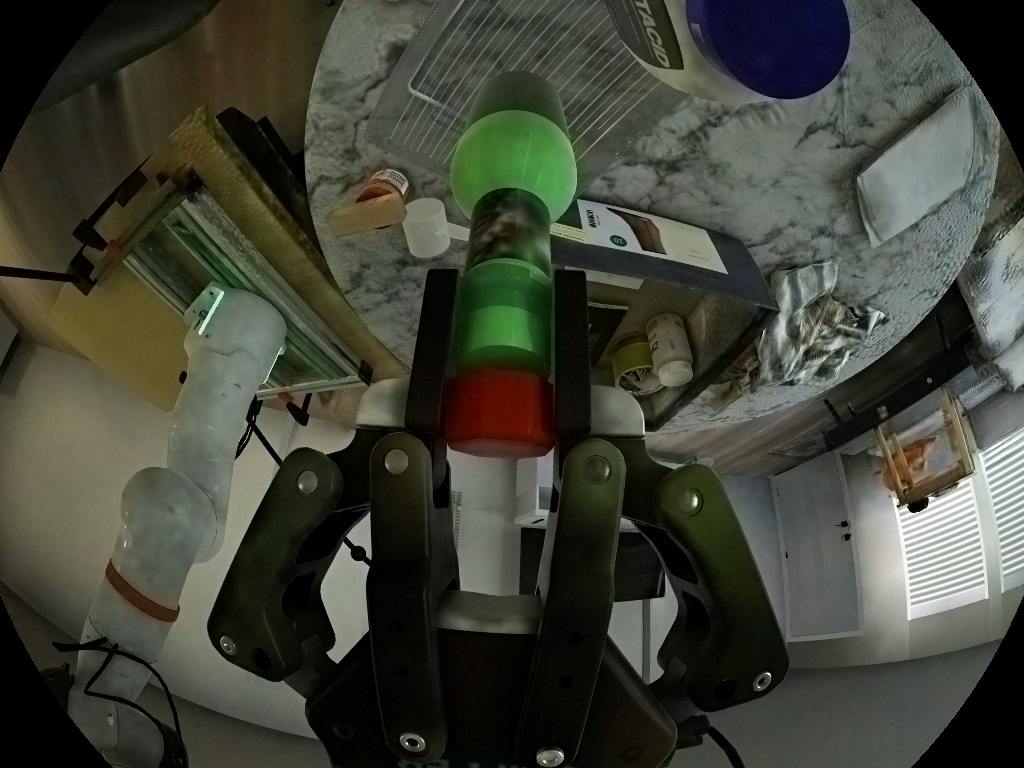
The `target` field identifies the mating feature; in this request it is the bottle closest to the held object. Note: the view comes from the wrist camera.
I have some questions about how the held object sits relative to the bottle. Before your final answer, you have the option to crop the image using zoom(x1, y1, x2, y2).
zoom(410, 310, 600, 500)
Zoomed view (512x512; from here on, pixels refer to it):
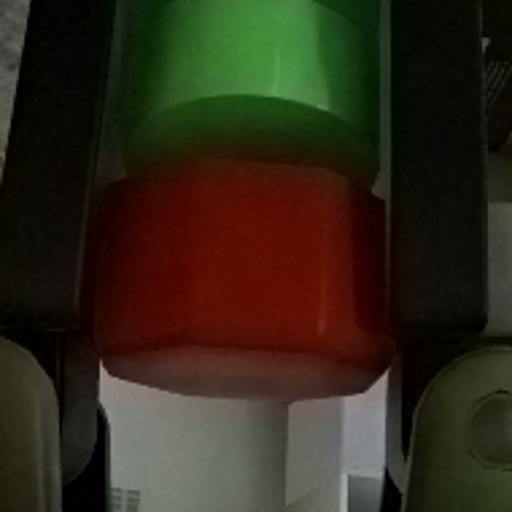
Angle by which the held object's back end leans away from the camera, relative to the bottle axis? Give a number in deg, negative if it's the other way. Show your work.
Leading end at (249, 216)
10 mm back along its center line: (243, 334)
If it were straight, that would be at (243, 328)
The difference has a component of 7.6 px further from the camera
At about 4.98 px/mm, that's 7.6 / 4.98 = 1.5 mm
Its back end leans asin(1.5 / 10) = 9° that way, so its leading end points nearer to the camera
Answer: +9
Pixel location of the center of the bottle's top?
(249, 171)
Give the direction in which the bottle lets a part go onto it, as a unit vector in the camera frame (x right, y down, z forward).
[0.03, -0.86, 0.51]
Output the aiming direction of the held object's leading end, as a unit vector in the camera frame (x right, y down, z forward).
[0.04, -0.93, 0.37]
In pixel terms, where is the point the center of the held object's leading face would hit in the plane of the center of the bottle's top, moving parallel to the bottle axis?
(251, 171)
